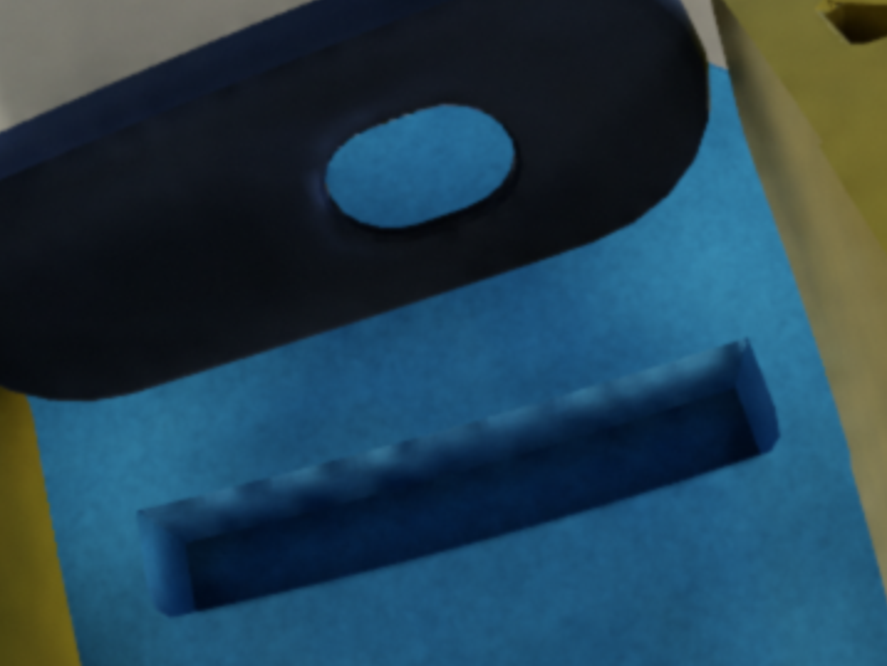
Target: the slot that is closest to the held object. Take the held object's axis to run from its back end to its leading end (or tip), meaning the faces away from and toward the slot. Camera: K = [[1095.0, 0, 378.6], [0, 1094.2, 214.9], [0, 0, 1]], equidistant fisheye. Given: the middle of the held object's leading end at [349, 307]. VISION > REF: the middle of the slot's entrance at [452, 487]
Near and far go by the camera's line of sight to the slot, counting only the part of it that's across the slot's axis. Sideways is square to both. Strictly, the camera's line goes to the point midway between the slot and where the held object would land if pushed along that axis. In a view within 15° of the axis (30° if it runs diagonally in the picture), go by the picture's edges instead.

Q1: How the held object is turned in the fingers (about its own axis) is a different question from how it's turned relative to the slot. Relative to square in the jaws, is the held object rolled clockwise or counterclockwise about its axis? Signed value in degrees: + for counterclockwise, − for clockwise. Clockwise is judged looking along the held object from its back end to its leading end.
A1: 1
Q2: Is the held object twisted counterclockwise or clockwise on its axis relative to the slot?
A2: Clockwise
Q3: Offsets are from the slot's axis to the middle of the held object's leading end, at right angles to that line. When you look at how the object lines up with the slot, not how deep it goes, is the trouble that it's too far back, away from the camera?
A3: Yes
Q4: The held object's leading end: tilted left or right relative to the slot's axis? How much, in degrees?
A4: 4° right
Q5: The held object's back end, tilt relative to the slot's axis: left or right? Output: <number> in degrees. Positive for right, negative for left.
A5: -4
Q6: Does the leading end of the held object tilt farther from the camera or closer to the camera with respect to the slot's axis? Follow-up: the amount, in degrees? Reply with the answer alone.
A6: 17° closer
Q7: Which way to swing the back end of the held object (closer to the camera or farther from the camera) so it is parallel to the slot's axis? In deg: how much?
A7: 17° closer
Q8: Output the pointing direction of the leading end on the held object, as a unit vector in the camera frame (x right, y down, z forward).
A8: [0.37, 0.67, 0.65]
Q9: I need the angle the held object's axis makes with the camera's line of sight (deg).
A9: 46
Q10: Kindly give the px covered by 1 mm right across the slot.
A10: 12.0
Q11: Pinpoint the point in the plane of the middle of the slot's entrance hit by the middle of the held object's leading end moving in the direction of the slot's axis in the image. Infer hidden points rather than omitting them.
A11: [423, 446]
